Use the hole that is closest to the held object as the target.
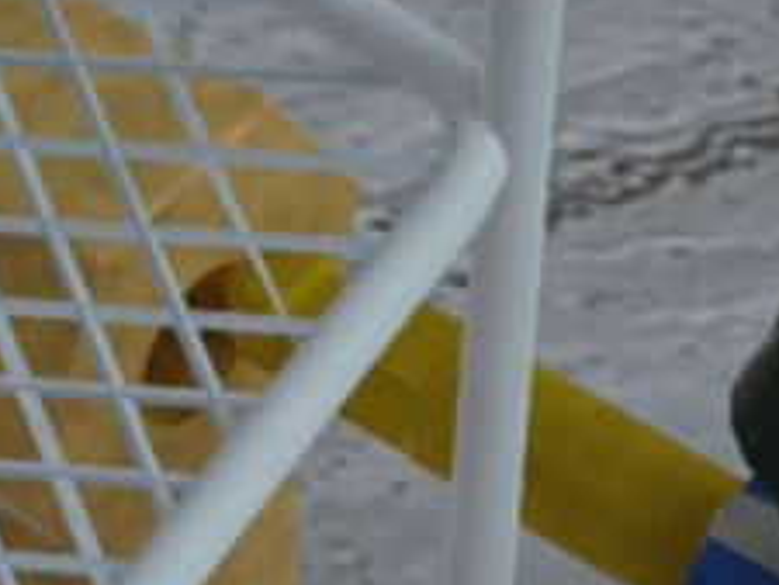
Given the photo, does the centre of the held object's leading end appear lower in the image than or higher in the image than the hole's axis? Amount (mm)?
Higher, 6.5 mm

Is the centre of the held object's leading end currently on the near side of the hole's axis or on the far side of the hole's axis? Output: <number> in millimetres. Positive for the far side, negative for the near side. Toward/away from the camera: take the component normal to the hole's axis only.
+2.1

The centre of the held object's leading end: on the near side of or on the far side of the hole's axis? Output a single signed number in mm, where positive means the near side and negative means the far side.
-2.1

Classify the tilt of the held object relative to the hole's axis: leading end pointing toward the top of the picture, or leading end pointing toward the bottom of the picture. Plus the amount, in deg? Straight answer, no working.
Up, 1°
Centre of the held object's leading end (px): (248, 281)
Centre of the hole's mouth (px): (198, 345)
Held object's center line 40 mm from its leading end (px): (647, 511)
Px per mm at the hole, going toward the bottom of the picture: 12.5
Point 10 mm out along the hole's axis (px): (296, 400)
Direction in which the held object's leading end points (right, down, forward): [-0.77, -0.48, 0.42]

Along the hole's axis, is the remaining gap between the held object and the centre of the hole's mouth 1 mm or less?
Yes
